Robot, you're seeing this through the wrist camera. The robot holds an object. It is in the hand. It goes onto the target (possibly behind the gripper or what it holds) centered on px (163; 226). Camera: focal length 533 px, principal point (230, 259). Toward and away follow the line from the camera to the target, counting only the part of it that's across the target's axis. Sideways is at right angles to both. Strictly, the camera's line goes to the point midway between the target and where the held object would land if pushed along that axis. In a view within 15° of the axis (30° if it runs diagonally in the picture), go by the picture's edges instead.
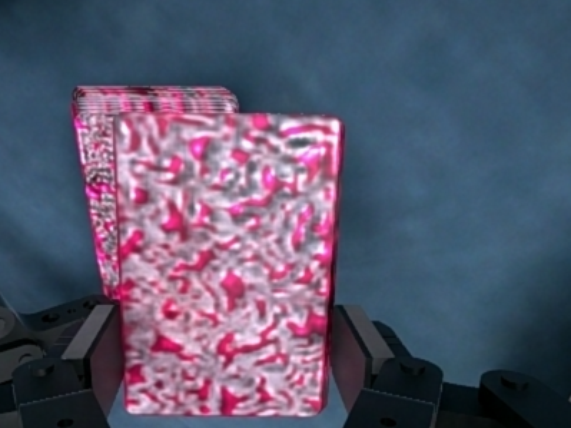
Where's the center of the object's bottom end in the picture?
(231, 275)
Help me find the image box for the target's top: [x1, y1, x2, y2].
[70, 108, 241, 326]
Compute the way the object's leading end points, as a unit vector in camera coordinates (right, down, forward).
[0.00, -0.28, 0.96]
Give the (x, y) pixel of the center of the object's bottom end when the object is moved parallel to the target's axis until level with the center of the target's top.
(251, 207)
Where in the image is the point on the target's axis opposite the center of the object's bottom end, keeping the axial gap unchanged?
(120, 295)
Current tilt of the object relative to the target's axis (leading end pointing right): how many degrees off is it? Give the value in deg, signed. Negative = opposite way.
-3
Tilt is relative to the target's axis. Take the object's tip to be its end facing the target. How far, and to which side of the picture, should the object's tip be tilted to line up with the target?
3° to the right
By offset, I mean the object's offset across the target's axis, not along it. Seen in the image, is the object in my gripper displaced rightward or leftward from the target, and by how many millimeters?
Rightward, 27.2 mm
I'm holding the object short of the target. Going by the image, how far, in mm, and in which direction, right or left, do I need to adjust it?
27.2 mm, left
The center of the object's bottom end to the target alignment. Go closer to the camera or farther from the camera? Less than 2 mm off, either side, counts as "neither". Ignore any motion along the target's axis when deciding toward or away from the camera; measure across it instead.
farther
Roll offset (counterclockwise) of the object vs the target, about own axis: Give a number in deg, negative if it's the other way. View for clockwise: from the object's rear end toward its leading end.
-1
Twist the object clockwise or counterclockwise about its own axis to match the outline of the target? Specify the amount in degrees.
1° counterclockwise
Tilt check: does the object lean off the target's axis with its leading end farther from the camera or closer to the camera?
farther
